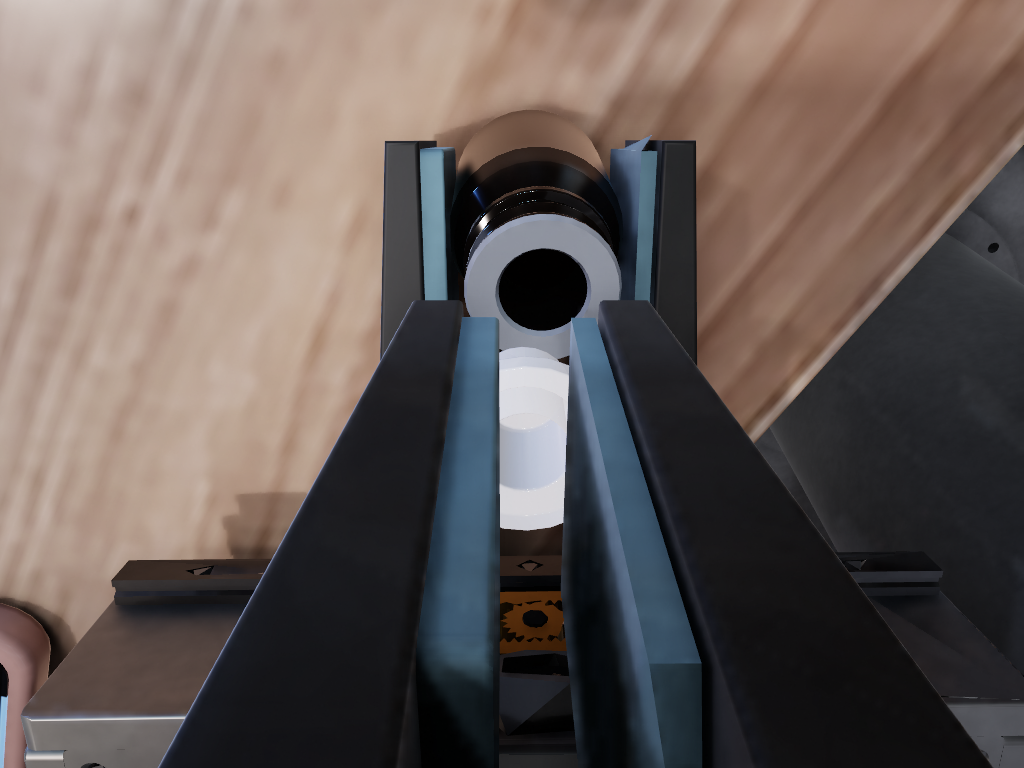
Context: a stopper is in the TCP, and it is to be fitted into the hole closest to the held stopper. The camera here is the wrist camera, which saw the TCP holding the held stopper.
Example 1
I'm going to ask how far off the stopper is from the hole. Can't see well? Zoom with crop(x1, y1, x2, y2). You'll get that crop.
crop(380, 220, 680, 520)
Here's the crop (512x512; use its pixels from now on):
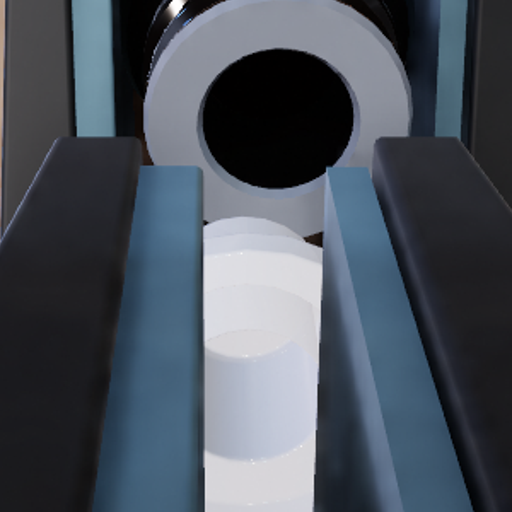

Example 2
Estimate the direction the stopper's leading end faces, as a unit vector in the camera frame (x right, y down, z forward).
[-0.01, -0.44, 0.90]

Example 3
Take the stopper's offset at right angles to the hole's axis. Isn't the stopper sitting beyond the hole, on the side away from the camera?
Yes

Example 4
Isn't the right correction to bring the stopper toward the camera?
Yes

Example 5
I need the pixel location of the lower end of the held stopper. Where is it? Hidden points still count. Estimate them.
(243, 291)

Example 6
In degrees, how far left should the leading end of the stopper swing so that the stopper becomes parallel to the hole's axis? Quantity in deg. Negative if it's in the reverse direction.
0.0

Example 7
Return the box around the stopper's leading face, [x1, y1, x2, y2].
[159, 214, 327, 364]

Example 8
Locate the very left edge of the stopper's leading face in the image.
(160, 299)

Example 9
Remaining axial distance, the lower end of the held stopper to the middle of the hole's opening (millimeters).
18 mm

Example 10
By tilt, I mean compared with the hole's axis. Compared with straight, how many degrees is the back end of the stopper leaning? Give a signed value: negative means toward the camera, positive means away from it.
-4.2°

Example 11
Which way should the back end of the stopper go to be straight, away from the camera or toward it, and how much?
Away from the camera, 4.2 degrees.

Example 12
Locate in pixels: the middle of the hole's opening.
(278, 125)

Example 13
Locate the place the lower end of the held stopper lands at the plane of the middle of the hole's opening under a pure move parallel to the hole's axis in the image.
(235, 165)

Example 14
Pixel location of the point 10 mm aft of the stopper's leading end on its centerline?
(247, 375)
